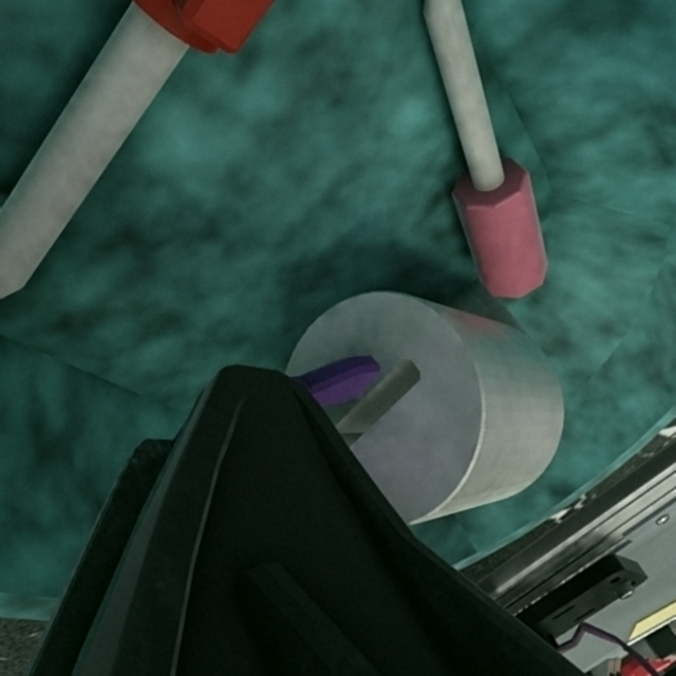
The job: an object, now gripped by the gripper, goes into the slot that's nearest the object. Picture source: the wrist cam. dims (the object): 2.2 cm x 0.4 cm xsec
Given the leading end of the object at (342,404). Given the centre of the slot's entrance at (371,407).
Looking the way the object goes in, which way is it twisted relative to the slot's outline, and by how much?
Counterclockwise, 5°
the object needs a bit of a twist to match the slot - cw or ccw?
cw
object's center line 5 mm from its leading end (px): (326,407)
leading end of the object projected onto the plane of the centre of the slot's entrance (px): (352,404)
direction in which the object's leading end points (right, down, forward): [0.55, -0.01, 0.83]
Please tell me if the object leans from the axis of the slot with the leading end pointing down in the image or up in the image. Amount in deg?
up, 6 deg
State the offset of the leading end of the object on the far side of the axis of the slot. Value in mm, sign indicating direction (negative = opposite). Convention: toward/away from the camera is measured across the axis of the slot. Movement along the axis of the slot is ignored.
4.1
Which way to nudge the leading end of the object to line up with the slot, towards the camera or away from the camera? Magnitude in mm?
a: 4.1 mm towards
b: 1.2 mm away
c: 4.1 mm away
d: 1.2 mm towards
a
